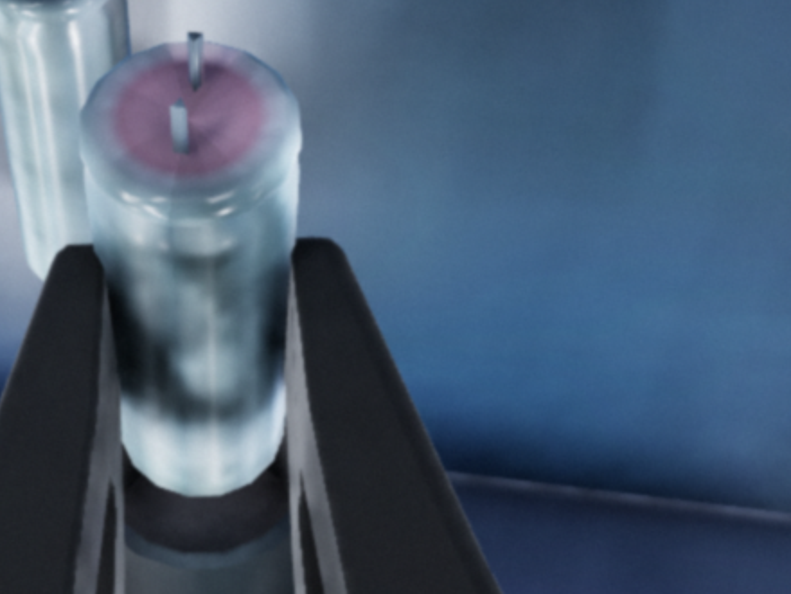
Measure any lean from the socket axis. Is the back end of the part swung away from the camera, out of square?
No
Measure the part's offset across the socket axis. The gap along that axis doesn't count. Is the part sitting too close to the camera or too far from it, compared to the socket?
Too far
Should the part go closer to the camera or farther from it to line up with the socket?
Closer
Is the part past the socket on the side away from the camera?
Yes
